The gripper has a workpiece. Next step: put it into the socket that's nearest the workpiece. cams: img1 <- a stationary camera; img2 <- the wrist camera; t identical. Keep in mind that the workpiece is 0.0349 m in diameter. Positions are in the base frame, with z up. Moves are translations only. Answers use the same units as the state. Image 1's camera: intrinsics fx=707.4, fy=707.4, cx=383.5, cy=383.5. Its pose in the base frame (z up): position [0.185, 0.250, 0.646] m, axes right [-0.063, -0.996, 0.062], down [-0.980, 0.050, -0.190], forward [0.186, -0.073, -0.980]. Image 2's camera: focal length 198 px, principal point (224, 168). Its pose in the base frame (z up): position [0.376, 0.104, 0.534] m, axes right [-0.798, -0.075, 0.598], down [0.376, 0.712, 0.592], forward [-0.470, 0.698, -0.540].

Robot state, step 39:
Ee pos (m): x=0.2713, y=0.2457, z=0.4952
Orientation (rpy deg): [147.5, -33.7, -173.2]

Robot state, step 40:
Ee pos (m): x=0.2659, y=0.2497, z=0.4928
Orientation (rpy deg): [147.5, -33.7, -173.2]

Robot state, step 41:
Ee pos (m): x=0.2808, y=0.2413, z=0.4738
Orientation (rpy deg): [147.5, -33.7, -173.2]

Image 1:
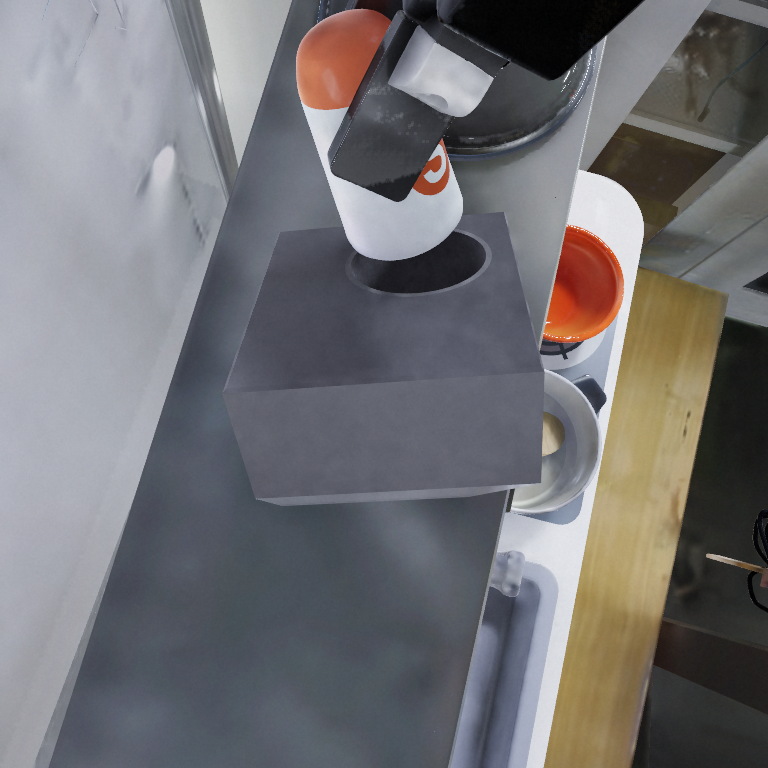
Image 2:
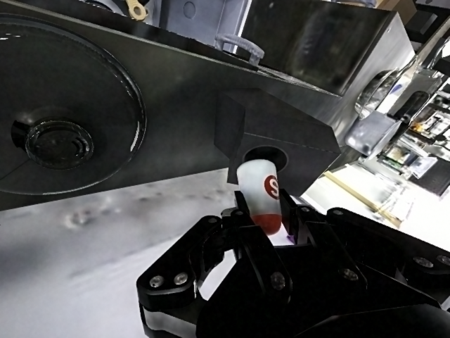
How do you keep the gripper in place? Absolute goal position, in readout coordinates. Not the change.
x=0.2808, y=0.2413, z=0.4738
